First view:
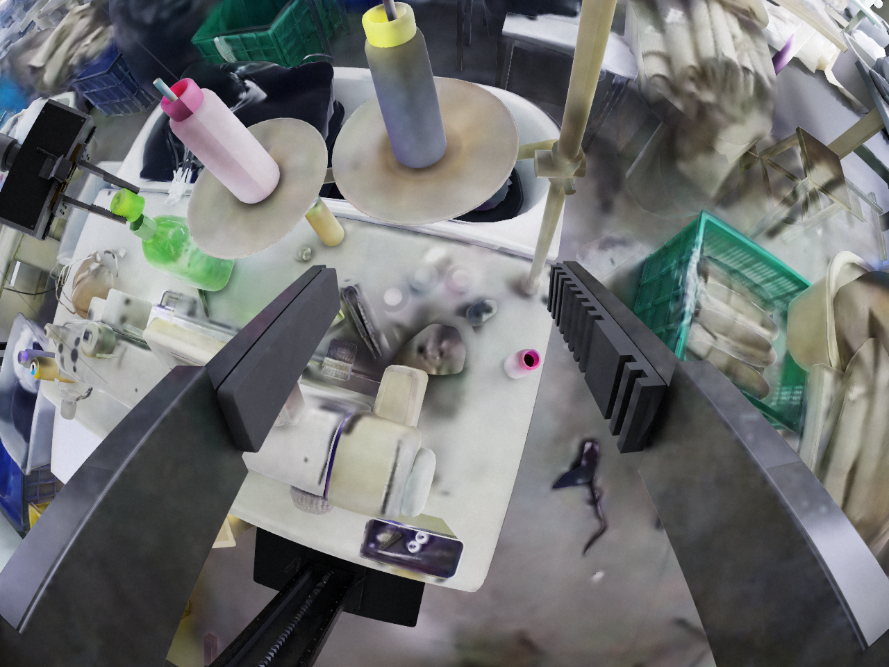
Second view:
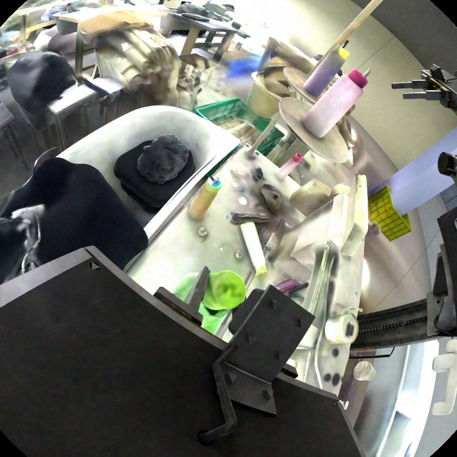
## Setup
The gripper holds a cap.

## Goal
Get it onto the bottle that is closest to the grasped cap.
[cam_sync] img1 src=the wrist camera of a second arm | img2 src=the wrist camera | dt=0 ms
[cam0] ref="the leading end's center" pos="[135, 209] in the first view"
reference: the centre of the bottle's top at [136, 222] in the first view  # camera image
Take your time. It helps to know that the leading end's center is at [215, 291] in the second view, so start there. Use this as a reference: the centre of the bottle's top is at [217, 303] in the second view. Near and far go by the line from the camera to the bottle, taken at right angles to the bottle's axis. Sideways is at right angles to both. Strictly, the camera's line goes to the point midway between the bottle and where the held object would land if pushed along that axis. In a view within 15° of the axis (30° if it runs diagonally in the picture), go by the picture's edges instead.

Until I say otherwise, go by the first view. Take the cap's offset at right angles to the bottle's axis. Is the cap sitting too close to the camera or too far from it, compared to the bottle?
Too close
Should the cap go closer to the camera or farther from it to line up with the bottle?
Farther
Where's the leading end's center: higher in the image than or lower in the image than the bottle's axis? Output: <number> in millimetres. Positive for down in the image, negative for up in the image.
-13
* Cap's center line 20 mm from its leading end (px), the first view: [125, 203]
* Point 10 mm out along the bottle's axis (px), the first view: [132, 219]
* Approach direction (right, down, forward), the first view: [0.02, 0.16, 0.99]
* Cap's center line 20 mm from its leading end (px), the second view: [222, 288]
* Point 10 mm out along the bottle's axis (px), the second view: [220, 302]
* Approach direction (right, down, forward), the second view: [-0.41, 0.41, 0.81]
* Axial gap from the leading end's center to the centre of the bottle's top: 15 mm
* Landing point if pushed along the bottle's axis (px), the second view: [210, 293]
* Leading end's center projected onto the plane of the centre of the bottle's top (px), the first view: [142, 213]
